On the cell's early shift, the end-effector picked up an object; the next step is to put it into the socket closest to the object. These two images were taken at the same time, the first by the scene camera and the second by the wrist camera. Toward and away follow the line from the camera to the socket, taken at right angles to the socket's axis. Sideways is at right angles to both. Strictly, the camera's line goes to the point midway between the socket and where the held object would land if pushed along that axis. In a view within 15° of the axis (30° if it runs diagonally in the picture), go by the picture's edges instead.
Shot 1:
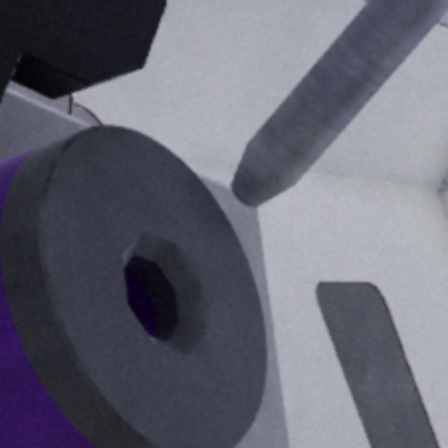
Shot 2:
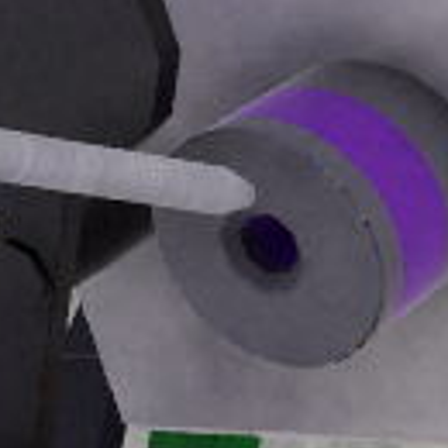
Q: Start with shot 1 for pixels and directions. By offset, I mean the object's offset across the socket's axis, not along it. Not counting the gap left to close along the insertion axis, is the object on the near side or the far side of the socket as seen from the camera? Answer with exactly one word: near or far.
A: far
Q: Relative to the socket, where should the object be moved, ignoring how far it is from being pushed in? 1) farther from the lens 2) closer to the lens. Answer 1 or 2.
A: 2
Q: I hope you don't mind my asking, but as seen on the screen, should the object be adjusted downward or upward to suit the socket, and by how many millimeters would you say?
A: Downward, 5.4 mm
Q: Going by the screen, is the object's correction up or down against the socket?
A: The correction is down on the screen.
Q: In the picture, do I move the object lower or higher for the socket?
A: Move it lower in the picture.
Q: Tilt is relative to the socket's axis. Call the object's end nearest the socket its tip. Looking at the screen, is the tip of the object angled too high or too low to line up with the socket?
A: Too low
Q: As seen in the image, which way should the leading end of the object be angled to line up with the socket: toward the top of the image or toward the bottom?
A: top
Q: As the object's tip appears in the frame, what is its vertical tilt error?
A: Tip tilted down
